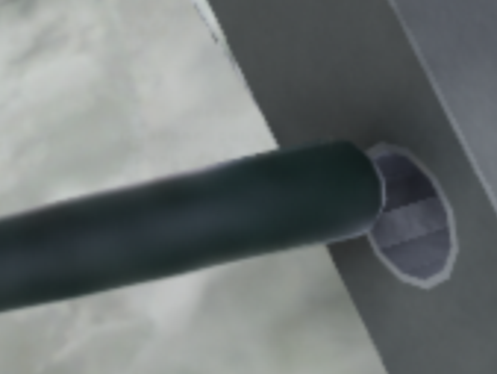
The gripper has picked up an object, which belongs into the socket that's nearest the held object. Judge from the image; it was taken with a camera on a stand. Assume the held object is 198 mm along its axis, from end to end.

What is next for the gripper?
Swing the object's tail end 4 degrees toward the bottom of the picture and 7 degrees to the far side, pivoting on its leading end. Move the object 5.6 mm toward the bottom of the picture and 3.3 mm to the near side. Then push it straight in.
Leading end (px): (363,181)
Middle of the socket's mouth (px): (404,215)
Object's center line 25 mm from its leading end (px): (217,214)
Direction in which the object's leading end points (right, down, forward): [0.81, -0.18, 0.56]
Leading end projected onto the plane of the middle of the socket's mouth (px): (375,178)
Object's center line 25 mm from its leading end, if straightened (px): (206,231)
